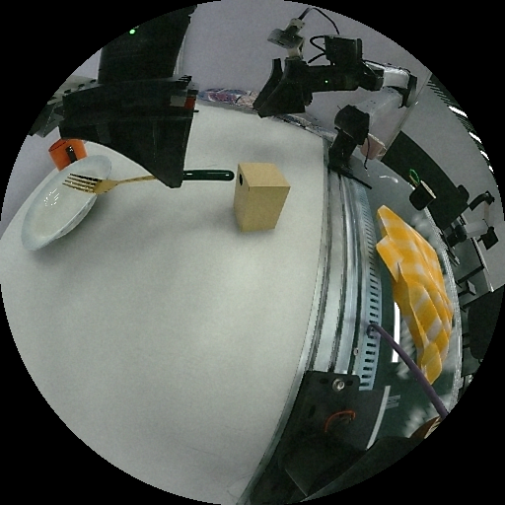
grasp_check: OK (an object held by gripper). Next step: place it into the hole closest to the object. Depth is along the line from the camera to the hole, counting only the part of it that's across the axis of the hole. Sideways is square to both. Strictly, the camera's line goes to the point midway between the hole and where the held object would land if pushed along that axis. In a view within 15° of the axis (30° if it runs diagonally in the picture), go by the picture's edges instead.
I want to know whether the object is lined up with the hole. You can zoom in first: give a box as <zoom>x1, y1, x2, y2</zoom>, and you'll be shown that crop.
<zoom>190, 120, 290, 220</zoom>
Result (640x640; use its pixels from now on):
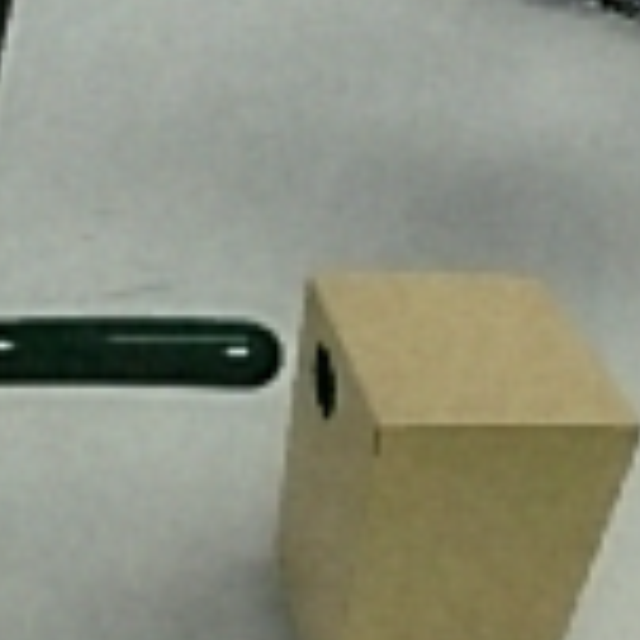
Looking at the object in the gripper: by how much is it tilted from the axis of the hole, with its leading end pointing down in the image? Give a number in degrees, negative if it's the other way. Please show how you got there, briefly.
Leading end at (281, 356)
30 mm back along its center line: (101, 351)
If it were straight, that would be at (100, 366)
The difference has a component of 14.9 px up in the image
At about 6.04 px/mm, that's 14.9 / 6.04 = 2.5 mm
Its back end leans asin(2.5 / 30) = 5° that way, so its leading end points down in the image
So: 5
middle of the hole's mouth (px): (323, 381)
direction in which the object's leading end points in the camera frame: [0.93, -0.08, 0.36]
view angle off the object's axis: 75°
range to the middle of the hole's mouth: 19.9 cm
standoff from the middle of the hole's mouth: 8.1 mm
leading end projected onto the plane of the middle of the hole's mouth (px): (328, 355)
